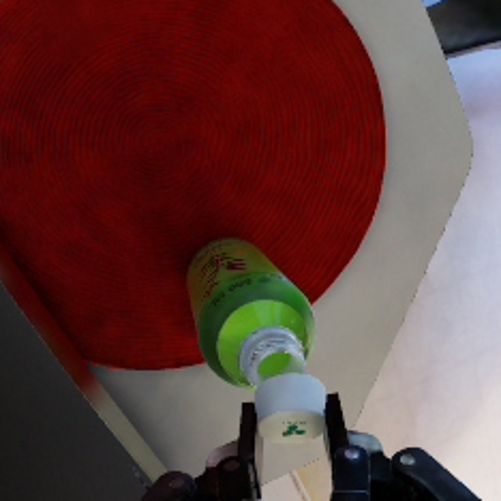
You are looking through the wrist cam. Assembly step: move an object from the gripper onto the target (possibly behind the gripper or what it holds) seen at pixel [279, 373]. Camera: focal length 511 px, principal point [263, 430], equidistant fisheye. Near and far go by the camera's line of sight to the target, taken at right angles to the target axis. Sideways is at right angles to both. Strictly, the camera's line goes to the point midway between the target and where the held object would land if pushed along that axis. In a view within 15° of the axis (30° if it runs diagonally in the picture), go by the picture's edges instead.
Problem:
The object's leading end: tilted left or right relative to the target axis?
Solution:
Right
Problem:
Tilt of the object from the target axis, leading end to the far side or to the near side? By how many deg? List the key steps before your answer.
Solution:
Leading end at [289, 392]
10 mm back along its center line: [291, 412]
If it were straight, that would be at [295, 402]
The difference has a component of 9.2 px to the far side
At about 2.13 px/mm, that's 9.2 / 2.13 = 4.3 mm
Its back end leans asin(4.3 / 10) = 25° that way, so its leading end points to the near side
Answer: 25 degrees to the near side
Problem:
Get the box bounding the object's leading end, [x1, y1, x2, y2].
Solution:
[253, 371, 325, 410]
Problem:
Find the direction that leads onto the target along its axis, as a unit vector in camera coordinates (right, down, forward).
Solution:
[-0.18, -0.49, 0.85]
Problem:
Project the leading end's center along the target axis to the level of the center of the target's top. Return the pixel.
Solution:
[280, 374]
